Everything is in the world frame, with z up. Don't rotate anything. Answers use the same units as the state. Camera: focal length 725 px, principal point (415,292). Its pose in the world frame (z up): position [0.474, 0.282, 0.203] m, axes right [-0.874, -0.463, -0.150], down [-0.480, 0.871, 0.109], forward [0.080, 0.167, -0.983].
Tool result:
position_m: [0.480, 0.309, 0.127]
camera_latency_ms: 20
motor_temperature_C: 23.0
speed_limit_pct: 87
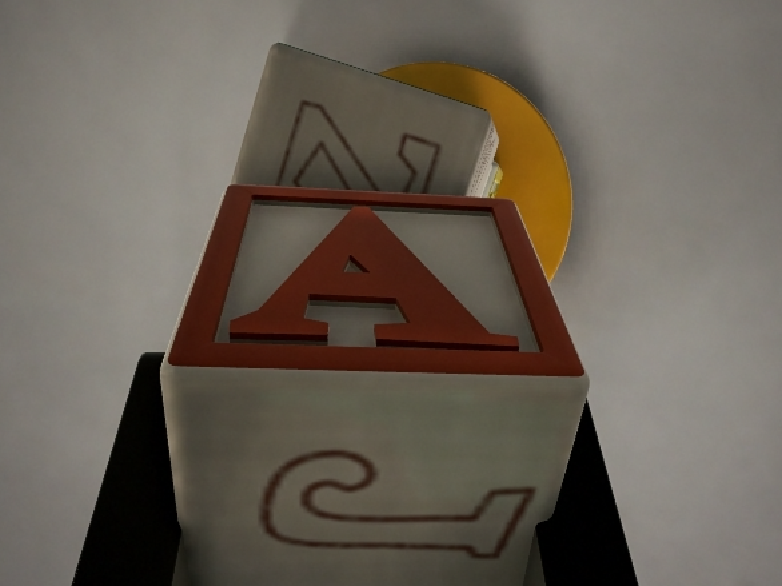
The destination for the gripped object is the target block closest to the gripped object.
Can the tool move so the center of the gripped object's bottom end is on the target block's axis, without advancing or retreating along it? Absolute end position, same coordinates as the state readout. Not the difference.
[0.491, 0.299, 0.127]
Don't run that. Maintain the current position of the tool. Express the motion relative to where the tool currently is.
[0.000, 0.000, 0.000]
